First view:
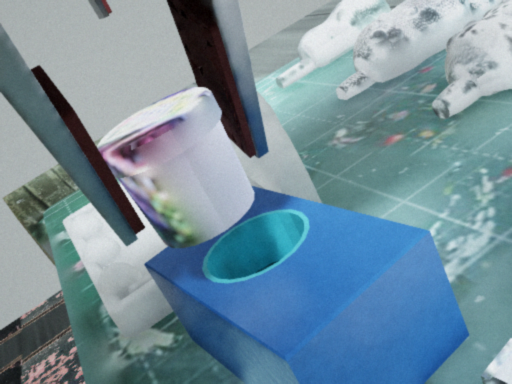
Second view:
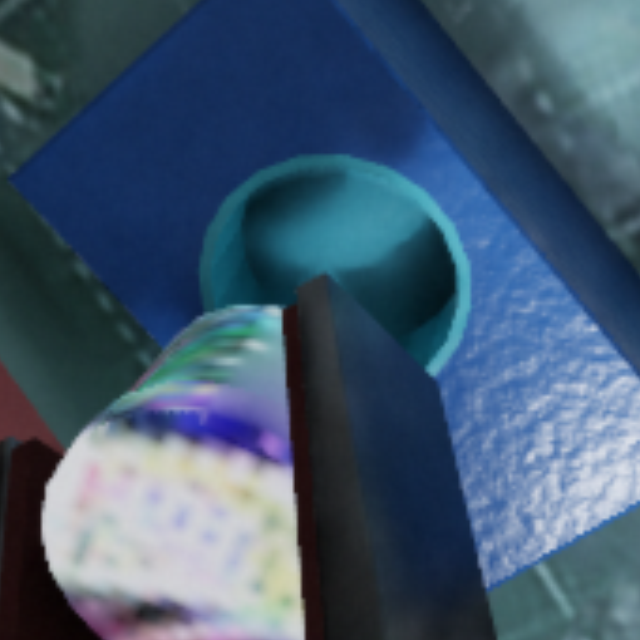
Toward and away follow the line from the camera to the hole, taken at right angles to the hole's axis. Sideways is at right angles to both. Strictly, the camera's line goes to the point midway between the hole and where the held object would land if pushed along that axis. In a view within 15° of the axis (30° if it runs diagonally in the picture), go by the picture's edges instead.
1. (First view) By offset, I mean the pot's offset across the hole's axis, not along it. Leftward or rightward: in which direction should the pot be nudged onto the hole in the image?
Rightward
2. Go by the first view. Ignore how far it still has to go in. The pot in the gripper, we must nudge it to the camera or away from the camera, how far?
Away from the camera, 6.4 mm.
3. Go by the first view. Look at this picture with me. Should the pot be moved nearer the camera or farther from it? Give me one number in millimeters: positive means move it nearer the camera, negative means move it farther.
-6.4 mm
